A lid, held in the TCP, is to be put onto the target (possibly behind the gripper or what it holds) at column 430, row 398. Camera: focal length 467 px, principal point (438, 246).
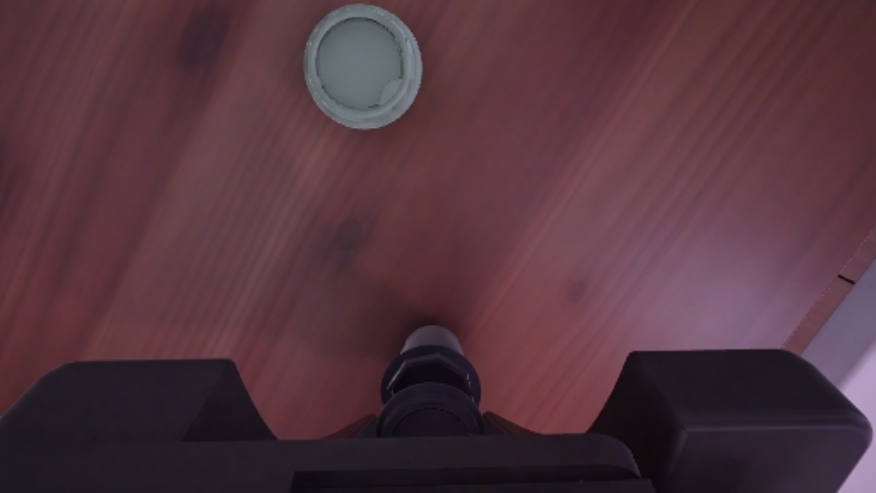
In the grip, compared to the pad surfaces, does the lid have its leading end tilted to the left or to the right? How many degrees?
Unclear from this view: somewhere between 63° left and 8° right. A closer look or another angle would help.
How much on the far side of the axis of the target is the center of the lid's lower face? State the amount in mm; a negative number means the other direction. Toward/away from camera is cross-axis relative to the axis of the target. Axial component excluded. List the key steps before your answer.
Leading end at (430, 432), target at (430, 398)
Gap along the axis ≈ 9.3 mm
Pushed straight on, it lands at (430, 417)
Its miss has a component of 18.7 px further from the camera
Scale that way ≈ 2.63 px/mm
Offset = 18.7 / 2.63 = 7.1 mm
So: 7.1
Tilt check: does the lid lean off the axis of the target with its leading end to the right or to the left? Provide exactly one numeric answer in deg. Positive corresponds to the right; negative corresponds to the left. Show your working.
Leading end at (430, 432)
10 mm back along its center line: (430, 451)
If it were straight, that would be at (429, 452)
The difference has a component of 1.2 px to the right
At about 3.25 px/mm, that's 1.2 / 3.25 = 0.4 mm
Its rear end leans asin(0.4 / 10) = 2° that way, so its leading end points to the left
So: -2
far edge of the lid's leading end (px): (428, 481)
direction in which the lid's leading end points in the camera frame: [-0.03, -0.19, 0.98]
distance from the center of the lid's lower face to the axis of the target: 7.1 mm
